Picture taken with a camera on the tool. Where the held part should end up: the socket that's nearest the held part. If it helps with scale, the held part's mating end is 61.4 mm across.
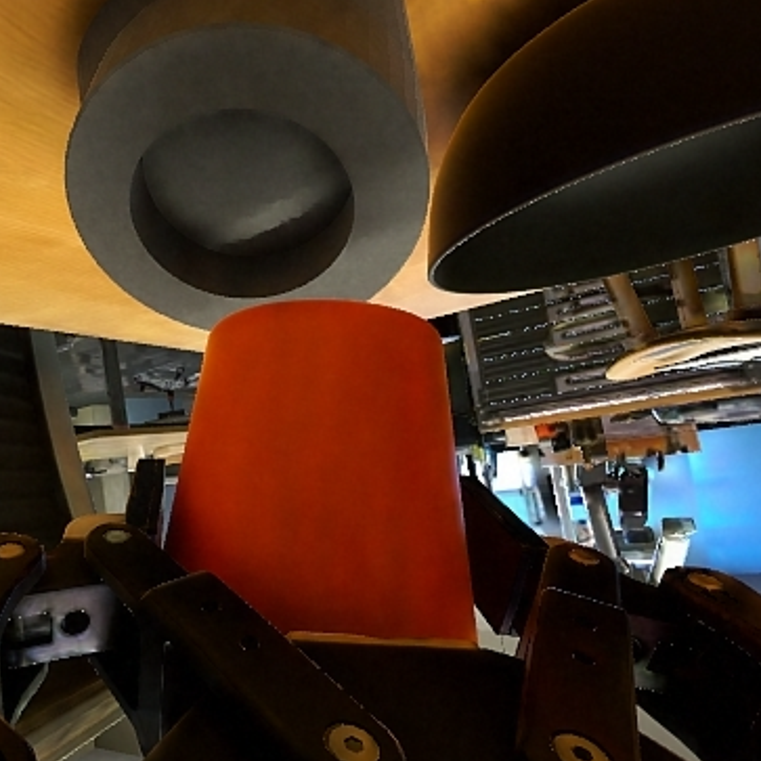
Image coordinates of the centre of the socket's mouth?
(238, 217)
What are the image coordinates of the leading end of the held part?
(321, 331)
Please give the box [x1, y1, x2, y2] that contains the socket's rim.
[129, 108, 354, 298]
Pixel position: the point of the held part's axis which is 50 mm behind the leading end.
(310, 531)
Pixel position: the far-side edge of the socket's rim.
(235, 298)
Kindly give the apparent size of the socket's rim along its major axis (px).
226 px
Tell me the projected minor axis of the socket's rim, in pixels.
188 px
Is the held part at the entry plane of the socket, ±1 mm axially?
No
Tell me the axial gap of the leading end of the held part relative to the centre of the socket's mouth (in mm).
41.8 mm
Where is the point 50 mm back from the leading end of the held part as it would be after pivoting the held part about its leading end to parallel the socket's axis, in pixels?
(311, 509)
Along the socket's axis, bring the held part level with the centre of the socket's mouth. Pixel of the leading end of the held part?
(327, 222)
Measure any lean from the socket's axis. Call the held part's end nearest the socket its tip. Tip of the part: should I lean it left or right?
Right.
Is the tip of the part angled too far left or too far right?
Too far left
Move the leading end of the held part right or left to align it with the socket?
Left
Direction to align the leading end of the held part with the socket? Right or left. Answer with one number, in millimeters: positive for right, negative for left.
-25.6
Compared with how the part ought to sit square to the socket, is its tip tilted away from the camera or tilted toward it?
Toward it
